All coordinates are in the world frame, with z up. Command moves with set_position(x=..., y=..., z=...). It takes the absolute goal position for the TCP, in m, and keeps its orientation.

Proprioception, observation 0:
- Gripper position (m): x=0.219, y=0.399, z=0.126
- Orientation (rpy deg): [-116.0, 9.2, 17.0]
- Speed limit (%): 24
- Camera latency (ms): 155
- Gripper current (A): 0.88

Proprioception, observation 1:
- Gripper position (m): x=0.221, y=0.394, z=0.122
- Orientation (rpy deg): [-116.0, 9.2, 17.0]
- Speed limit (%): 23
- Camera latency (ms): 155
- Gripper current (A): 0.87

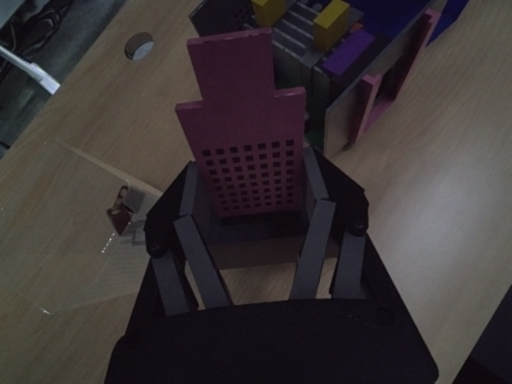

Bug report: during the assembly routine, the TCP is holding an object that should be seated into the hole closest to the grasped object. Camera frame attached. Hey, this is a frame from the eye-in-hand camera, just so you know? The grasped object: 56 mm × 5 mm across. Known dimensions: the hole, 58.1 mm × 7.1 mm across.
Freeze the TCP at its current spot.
set_position(x=0.221, y=0.394, z=0.122)
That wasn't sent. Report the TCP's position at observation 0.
x=0.219, y=0.399, z=0.126
